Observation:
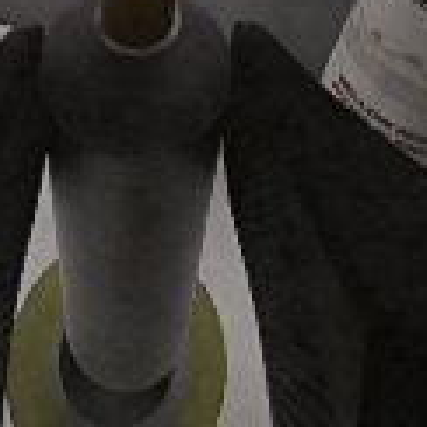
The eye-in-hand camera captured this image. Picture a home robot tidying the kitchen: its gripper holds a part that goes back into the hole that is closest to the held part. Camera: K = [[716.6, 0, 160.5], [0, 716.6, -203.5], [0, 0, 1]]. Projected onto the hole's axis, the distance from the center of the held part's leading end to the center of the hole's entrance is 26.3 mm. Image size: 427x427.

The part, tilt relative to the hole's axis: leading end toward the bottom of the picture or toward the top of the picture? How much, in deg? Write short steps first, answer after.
Leading end at (128, 315)
50 mm back along its center line: (131, 214)
If it were straight, that would be at (134, 221)
The difference has a component of 6.9 px toward the top of the picture
At about 5.83 px/mm, that's 6.9 / 5.83 = 1.2 mm
Its rear end leans asin(1.2 / 50) = 1° that way, so its leading end points toward the bottom of the picture
Answer: 1° down
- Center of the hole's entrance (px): (117, 354)
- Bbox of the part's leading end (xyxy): [66, 248, 189, 393]
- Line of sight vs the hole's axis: 14°
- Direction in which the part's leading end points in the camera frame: [-0.04, 0.80, 0.59]
